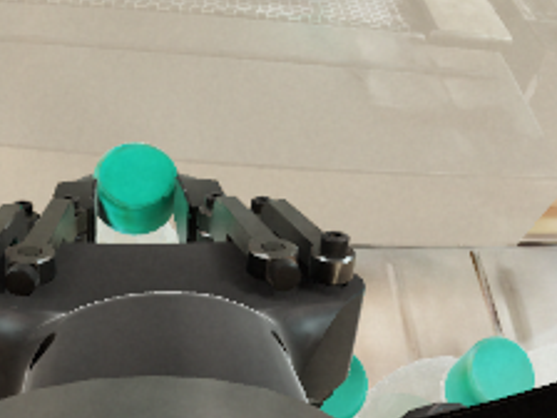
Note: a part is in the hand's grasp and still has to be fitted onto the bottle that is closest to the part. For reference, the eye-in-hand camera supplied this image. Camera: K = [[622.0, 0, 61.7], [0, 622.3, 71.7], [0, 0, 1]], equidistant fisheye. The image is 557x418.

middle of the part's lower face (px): [134, 200]
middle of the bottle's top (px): [135, 210]
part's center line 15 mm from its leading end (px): [136, 177]
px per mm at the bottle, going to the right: 2.7
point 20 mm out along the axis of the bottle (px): [138, 175]
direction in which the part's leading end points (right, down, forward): [0.06, 0.71, 0.70]
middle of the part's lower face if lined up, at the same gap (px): [135, 206]
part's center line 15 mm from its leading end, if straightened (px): [137, 174]
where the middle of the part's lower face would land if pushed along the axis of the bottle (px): [134, 204]

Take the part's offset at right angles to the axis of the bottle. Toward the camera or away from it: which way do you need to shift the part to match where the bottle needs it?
Toward

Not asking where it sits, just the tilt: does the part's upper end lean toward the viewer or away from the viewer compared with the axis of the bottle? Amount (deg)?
toward, 5.4°

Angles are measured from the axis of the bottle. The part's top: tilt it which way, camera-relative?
Away from the camera.
